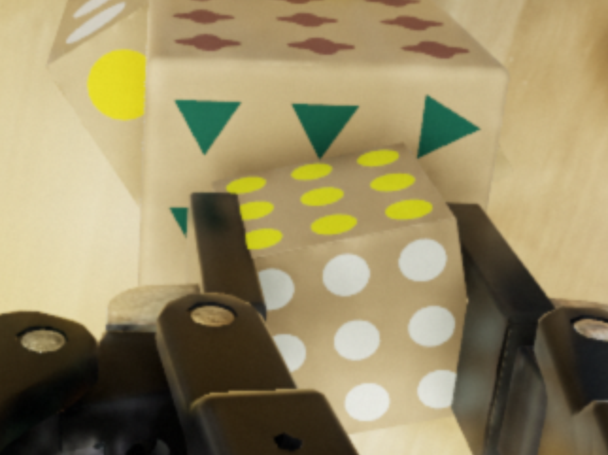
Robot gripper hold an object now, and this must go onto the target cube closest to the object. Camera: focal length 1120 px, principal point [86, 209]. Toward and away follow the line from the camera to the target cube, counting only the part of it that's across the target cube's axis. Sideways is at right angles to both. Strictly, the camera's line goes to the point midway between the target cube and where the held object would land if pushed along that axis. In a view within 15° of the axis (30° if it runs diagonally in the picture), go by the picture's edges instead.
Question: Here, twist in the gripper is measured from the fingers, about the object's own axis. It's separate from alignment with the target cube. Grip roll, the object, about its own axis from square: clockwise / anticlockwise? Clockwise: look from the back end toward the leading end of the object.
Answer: anticlockwise
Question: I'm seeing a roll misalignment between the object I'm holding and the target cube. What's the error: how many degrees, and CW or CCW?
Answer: 14° CCW
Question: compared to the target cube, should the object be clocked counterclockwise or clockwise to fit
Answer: clockwise
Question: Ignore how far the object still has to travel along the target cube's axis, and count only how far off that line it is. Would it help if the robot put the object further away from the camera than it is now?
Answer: No
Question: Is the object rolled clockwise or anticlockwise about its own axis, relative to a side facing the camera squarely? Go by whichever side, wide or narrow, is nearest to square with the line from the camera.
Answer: clockwise
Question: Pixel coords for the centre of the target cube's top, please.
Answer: [312, 229]
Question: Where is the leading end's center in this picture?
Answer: [321, 247]
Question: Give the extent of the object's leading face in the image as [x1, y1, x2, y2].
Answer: [210, 140, 427, 345]
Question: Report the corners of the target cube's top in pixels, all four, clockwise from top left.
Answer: [148, 58], [513, 70], [459, 383], [136, 369]
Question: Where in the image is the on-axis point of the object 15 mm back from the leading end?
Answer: [337, 290]
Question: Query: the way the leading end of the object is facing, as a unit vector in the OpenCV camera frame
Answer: [0.04, -0.38, 0.92]
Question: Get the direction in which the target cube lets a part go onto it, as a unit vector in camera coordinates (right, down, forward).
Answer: [0.06, -0.39, 0.92]
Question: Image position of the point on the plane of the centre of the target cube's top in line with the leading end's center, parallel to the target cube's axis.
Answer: [319, 242]
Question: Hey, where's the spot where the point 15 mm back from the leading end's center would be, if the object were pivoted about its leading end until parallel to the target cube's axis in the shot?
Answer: [335, 290]
